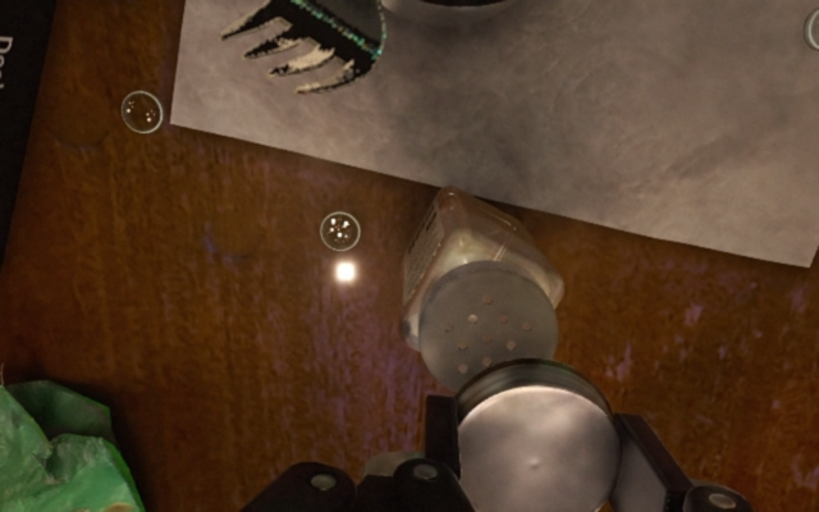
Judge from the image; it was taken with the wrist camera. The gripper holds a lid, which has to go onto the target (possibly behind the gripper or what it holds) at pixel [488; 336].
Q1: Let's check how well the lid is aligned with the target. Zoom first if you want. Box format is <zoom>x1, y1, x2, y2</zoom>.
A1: <zoom>300, 82, 730, 512</zoom>
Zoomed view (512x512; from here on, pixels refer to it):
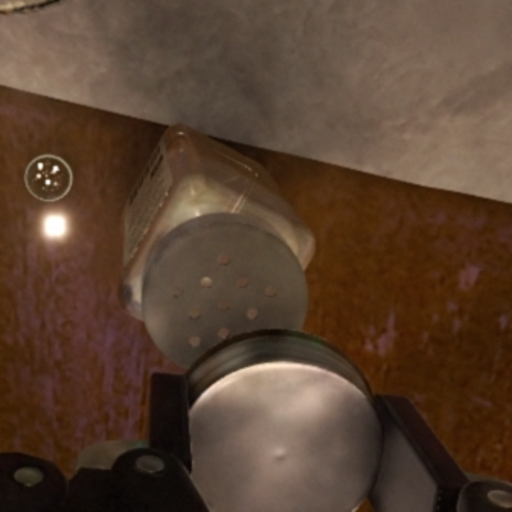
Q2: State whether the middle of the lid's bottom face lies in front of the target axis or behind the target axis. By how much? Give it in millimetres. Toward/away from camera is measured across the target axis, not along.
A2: behind, 18.0 mm
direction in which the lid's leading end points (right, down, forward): [0.03, -0.30, 0.95]
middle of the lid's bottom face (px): (271, 419)
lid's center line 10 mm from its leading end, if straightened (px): (279, 445)
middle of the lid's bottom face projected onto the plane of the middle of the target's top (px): (253, 365)
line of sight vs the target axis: 24 degrees
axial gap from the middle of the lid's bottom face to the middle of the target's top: 24.7 mm
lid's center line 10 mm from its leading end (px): (278, 446)
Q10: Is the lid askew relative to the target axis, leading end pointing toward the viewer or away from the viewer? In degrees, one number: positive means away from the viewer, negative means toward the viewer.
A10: -1
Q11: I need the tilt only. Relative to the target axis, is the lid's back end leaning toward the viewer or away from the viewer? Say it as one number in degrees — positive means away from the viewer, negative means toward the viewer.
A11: 1
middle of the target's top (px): (225, 303)
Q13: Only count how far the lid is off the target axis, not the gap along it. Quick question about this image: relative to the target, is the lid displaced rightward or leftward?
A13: It's displaced rightward.
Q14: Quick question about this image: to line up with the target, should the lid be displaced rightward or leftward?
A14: It should be displaced leftward.
